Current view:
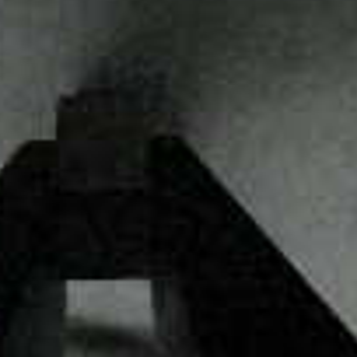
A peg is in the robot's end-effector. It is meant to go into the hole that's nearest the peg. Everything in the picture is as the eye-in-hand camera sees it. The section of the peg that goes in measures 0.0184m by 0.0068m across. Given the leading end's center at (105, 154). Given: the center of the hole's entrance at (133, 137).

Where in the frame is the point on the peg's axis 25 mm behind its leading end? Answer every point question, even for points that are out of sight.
(103, 232)
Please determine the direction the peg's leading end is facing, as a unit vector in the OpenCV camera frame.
[0.07, -0.21, 0.97]
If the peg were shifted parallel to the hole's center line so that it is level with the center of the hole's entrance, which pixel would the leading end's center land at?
(106, 150)
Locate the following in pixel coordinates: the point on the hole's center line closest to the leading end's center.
(132, 140)
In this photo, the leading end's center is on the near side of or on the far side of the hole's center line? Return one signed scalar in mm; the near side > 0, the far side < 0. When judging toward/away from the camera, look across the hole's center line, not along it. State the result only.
-2.6
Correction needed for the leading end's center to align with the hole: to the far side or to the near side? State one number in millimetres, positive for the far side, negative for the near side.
-2.6
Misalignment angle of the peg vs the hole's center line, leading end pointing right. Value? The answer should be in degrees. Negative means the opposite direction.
-3.1
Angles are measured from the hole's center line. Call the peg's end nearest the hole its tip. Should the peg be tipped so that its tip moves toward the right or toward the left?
Its tip should move toward the right.
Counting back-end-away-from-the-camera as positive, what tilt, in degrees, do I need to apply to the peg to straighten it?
5.9 degrees
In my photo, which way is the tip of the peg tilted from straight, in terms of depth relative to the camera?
Away from the camera
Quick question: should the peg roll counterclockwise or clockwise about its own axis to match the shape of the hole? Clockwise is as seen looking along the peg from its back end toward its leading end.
Clockwise
